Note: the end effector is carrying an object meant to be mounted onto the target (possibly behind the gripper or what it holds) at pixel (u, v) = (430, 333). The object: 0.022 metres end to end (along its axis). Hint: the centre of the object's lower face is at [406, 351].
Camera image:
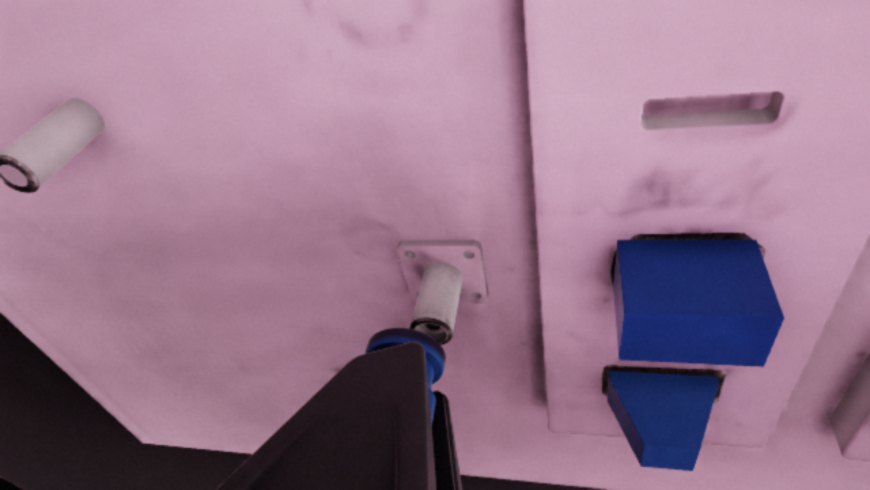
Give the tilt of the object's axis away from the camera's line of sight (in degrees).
55

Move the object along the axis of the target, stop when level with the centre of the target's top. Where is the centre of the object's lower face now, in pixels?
[413, 323]

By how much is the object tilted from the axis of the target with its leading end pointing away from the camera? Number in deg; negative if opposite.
1

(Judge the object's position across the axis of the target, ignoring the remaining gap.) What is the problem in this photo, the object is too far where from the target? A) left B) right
A

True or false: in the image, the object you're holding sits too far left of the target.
True

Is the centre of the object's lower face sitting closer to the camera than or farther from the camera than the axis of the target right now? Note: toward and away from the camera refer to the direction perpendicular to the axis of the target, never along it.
closer
